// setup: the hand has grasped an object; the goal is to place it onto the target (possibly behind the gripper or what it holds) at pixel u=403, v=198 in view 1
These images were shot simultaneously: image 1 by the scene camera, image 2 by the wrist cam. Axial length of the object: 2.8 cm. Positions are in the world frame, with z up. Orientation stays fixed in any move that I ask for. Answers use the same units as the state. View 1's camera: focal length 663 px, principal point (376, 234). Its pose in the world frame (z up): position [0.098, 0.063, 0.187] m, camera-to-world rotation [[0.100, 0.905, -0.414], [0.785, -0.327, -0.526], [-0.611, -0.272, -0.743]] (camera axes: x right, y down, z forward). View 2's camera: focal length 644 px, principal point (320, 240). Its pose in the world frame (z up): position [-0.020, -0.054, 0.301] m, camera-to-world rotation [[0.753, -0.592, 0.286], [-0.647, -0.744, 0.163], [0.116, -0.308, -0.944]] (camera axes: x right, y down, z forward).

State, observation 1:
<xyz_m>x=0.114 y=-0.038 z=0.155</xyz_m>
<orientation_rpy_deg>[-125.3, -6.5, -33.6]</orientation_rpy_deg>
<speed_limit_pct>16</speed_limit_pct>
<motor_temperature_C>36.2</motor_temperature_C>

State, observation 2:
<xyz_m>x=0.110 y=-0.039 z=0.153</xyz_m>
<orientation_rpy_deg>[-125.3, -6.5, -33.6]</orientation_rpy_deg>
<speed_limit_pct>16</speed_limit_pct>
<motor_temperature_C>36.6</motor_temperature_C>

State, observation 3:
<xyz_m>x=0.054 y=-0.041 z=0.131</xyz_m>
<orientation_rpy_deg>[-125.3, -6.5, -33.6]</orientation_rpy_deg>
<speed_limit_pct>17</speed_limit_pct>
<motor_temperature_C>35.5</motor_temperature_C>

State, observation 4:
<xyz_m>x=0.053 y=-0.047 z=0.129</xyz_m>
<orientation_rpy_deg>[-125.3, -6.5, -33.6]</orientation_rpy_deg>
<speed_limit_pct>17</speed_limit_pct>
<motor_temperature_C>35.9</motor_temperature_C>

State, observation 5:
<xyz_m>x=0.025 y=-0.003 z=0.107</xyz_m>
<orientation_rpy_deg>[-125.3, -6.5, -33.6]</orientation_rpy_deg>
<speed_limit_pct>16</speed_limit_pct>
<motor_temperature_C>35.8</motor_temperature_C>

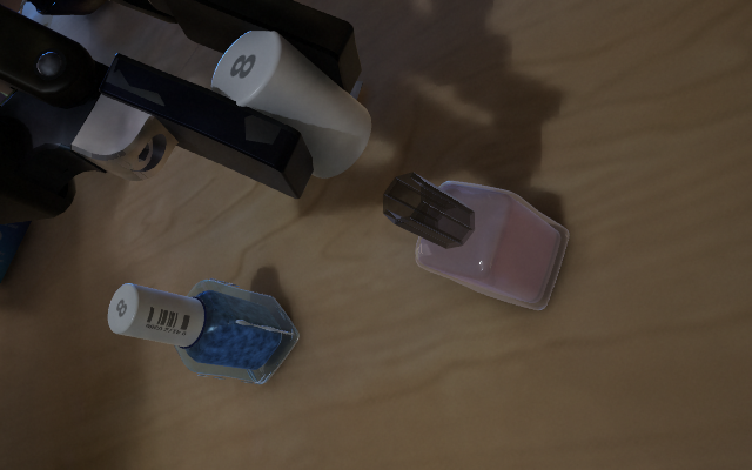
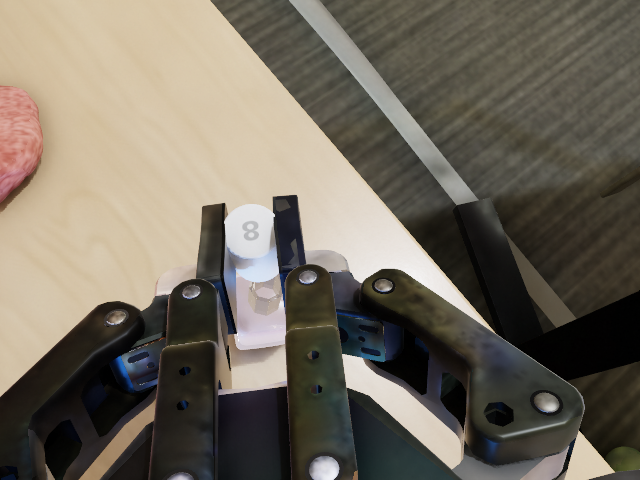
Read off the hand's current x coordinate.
0.025 m
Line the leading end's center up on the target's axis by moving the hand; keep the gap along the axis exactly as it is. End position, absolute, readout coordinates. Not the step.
x=0.026 y=-0.007 z=0.107
